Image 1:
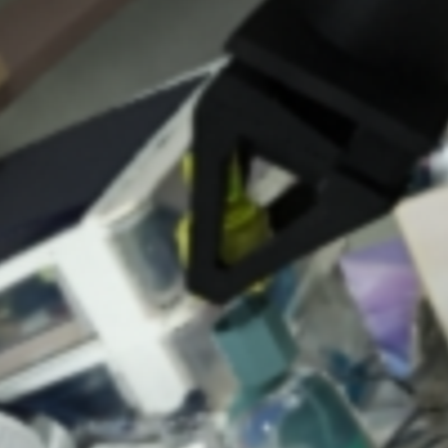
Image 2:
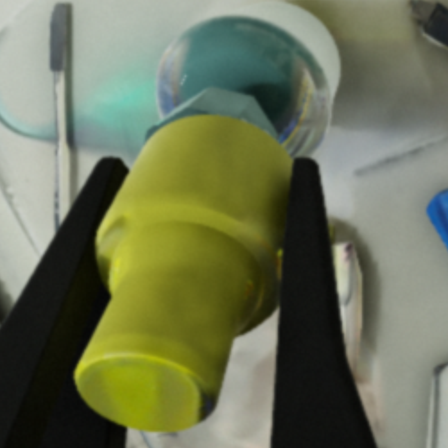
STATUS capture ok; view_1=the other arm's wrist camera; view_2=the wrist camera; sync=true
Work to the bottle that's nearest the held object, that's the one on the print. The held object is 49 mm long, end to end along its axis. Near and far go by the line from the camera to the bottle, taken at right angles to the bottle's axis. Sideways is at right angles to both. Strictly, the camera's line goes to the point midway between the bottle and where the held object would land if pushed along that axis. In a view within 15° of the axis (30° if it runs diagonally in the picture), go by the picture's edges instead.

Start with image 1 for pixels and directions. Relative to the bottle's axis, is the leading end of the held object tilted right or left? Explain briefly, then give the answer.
Leading end at (233, 282)
10 mm back along its center line: (228, 256)
If it were straight, that would be at (221, 258)
The difference has a component of 7.2 px right
At about 3.23 px/mm, that's 7.2 / 3.23 = 2.2 mm
Its tail end leans asin(2.2 / 10) = 13° that way, so its leading end points left
Answer: Left
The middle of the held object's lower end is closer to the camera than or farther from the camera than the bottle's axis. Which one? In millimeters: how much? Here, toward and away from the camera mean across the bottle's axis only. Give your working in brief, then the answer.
Image 1: leading end at (233, 282), bottle at (241, 314)
Image 2: leading end at (219, 187), bottle at (199, 170)
Let g be the gap along the axis, d the offset away from image 1's camera, and s the offset to the right in image 1
s ≈ 2.6 mm
In image 1 it looks 11.3 mm out along the axis: 0.94 g + 0.34 d = 11.3
In image 2 it looks 0.3 mm out along the axis: 0.34 g - 0.85 d + 0.39 s = 0.3
Solving: g = 10.2 mm, d = 4.9 mm
Answer: Farther, 4.9 mm
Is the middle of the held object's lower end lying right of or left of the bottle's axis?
Right
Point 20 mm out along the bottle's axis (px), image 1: (216, 266)
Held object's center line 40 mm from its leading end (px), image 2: (160, 349)
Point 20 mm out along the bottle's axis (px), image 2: (172, 203)
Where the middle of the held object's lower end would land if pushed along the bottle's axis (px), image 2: (229, 170)
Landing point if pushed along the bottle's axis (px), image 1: (246, 306)
